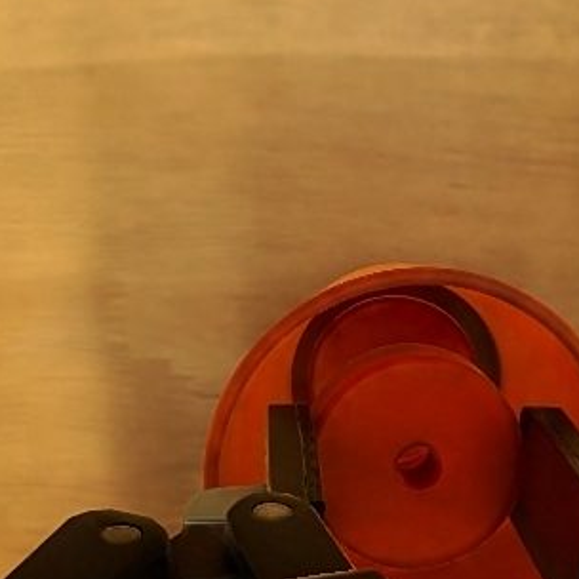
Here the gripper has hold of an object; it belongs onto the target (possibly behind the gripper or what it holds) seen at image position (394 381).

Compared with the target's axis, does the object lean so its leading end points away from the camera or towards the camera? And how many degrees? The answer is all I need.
Away, 3 degrees

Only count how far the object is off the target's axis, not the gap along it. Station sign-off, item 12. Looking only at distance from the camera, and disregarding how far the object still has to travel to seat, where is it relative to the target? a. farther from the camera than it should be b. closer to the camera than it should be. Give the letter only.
a

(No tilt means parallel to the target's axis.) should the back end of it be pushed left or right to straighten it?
left

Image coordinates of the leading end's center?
[407, 448]

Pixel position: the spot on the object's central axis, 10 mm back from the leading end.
[418, 464]

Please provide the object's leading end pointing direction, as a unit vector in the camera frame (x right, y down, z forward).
[-0.01, -0.18, 0.98]

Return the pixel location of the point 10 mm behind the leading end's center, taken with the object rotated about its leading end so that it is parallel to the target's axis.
[410, 468]

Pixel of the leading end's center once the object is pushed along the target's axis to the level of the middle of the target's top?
[397, 383]
